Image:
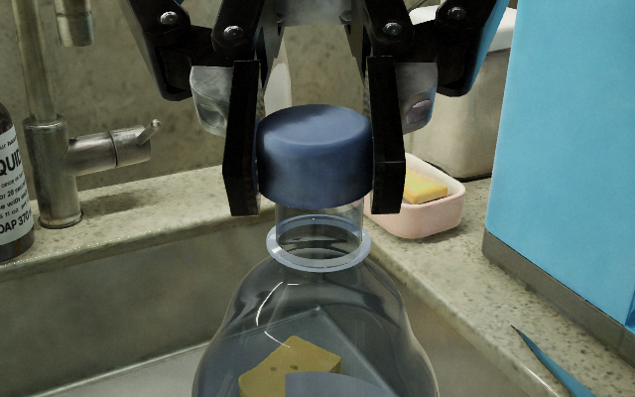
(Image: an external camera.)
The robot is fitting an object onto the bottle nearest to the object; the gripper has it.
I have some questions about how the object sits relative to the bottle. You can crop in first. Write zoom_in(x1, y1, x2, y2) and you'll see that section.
zoom_in(170, 110, 430, 370)
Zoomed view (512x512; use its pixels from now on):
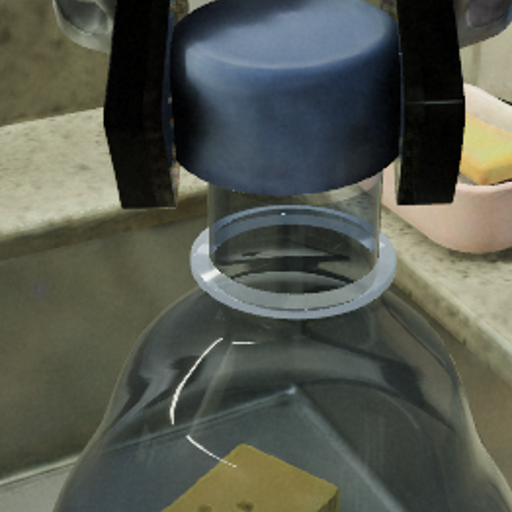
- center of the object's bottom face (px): (287, 136)
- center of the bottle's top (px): (293, 248)
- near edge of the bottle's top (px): (293, 305)
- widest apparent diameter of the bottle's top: 206 px
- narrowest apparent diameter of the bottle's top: 104 px
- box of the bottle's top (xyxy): [191, 200, 396, 304]
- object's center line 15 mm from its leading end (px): (284, 33)
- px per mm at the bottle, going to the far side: 3.5
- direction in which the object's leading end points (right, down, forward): [0.02, 0.87, 0.50]
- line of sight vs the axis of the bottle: 59.7°
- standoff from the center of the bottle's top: 19.3 mm
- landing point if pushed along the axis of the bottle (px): (285, 259)

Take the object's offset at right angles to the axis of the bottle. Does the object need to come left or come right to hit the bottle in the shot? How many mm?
Right, 1.2 mm

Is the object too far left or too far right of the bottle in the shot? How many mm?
Left, 1.2 mm

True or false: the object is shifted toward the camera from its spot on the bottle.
True

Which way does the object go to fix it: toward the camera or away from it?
Away from the camera, 3.1 mm.

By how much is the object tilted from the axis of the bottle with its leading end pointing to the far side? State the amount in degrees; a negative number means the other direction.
2.9

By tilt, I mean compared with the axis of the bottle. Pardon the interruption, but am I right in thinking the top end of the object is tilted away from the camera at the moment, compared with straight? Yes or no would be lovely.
No

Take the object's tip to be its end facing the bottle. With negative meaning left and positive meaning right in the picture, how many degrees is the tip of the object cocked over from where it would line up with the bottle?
2.4°
